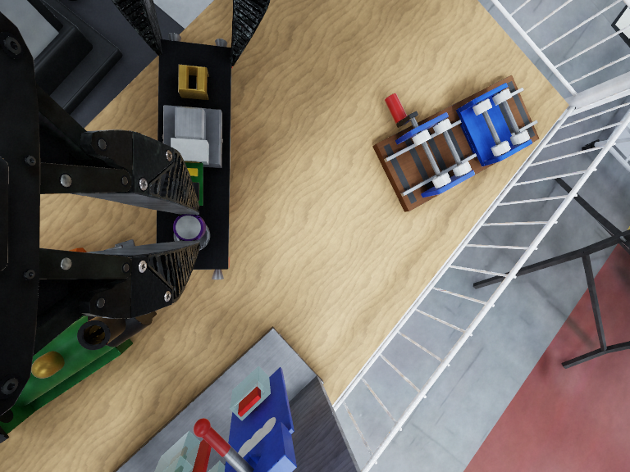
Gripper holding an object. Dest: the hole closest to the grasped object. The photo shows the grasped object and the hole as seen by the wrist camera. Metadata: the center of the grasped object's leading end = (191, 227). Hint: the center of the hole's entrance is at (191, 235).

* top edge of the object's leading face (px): (191, 213)
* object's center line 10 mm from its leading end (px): (188, 227)
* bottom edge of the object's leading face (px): (191, 241)
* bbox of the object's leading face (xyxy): [176, 213, 206, 241]
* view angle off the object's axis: 11°
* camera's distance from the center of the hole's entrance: 23.1 cm
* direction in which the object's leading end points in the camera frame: [-0.18, -0.01, 0.98]
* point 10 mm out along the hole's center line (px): (188, 235)
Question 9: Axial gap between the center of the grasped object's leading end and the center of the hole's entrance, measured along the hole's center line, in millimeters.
Hard to tell when looking along the axis: probably 4 to 28 mm. A look from the side would help.
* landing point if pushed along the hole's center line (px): (194, 227)
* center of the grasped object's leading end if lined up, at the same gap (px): (187, 235)
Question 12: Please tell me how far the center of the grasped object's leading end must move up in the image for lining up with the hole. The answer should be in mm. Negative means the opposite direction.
-5
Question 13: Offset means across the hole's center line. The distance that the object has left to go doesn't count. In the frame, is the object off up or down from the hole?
up
